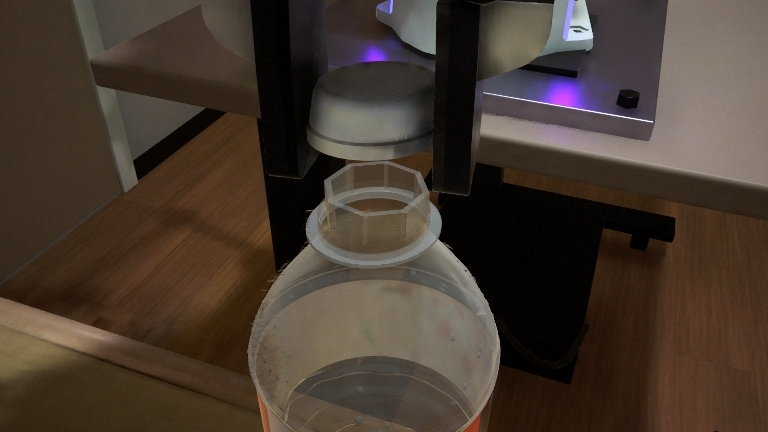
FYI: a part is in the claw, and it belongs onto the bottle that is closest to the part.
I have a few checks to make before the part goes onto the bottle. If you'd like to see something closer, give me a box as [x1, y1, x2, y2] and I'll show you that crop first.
[250, 20, 490, 260]
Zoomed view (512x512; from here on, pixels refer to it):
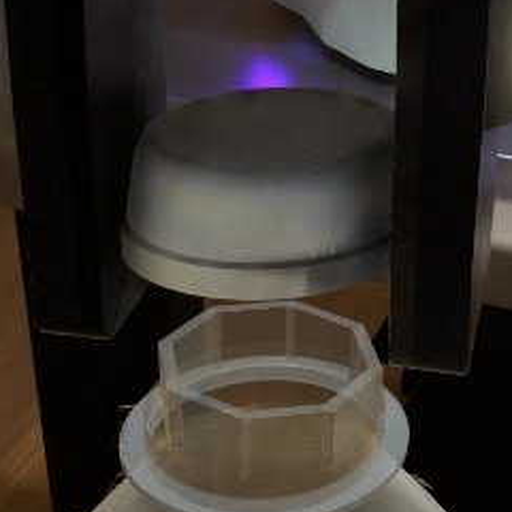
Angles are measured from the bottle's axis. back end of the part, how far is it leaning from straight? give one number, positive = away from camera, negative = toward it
+4.3°
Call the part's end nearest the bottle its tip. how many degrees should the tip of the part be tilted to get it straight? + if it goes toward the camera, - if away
-4.3°
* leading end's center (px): (270, 241)
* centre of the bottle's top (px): (269, 354)
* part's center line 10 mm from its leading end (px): (269, 144)
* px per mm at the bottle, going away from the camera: 5.2
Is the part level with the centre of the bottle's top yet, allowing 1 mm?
no
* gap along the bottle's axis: 13.6 mm
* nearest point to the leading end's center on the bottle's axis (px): (269, 238)
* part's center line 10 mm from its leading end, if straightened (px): (270, 147)
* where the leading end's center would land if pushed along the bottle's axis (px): (270, 357)
